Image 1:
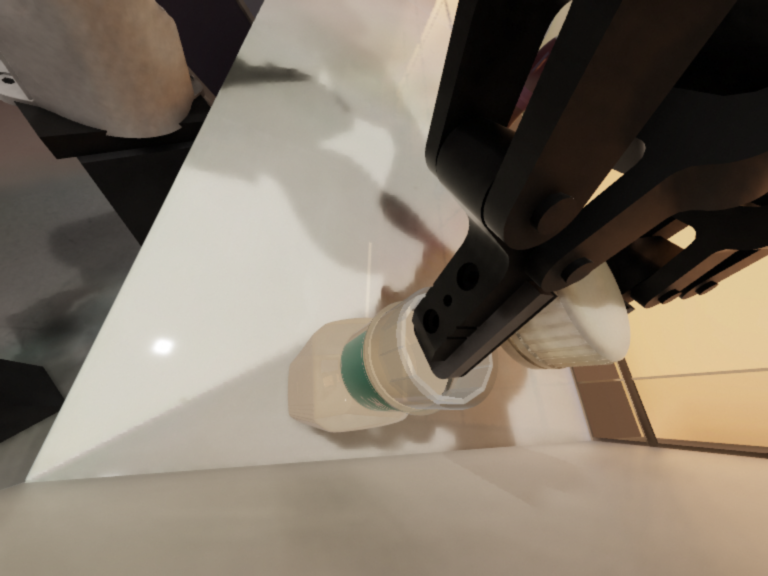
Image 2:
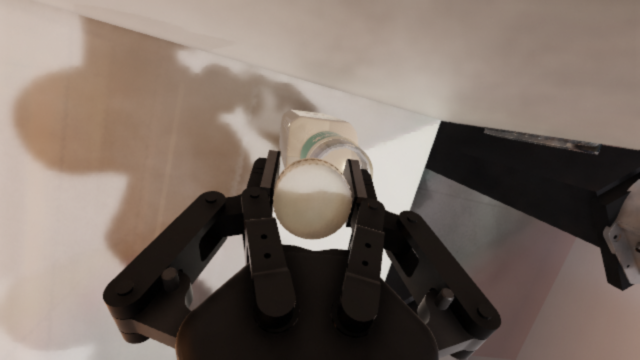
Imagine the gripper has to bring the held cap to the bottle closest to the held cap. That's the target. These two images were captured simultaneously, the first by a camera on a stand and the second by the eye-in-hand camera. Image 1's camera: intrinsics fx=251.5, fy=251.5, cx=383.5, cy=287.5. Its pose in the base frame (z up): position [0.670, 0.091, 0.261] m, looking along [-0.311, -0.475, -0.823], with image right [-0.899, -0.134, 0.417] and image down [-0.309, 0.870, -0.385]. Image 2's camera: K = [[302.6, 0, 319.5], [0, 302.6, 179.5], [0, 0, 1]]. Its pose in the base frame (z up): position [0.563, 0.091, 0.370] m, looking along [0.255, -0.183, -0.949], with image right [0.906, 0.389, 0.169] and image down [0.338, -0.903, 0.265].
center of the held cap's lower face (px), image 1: (520, 302)
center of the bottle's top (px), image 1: (450, 342)
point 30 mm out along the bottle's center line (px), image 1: (537, 313)
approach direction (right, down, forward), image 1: [-0.42, 0.39, 0.82]
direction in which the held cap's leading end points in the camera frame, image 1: [-0.52, 0.31, 0.80]
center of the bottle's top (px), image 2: (342, 175)
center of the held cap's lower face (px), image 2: (311, 194)
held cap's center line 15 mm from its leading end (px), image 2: (312, 200)
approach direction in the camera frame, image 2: [-0.17, -0.27, 0.95]
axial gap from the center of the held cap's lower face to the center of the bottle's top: 13.6 mm
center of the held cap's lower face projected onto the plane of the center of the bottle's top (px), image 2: (308, 187)
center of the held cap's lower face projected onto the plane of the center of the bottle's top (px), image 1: (488, 314)

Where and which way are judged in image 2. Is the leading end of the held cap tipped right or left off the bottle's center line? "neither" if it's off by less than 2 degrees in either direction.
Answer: right

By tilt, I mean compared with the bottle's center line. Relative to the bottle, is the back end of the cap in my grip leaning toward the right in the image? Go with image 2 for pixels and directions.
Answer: No

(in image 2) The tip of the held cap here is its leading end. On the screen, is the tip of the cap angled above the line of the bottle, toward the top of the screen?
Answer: No

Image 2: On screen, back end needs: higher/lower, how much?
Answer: Lower, 4.9°

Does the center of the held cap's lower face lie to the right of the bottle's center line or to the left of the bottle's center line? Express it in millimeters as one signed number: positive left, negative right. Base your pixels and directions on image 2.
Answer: +21.2

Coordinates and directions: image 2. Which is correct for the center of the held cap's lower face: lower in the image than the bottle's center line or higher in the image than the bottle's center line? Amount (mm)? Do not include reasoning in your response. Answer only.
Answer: lower, 6.6 mm

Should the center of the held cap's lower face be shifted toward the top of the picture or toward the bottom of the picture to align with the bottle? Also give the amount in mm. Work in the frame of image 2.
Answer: up, 6.6 mm
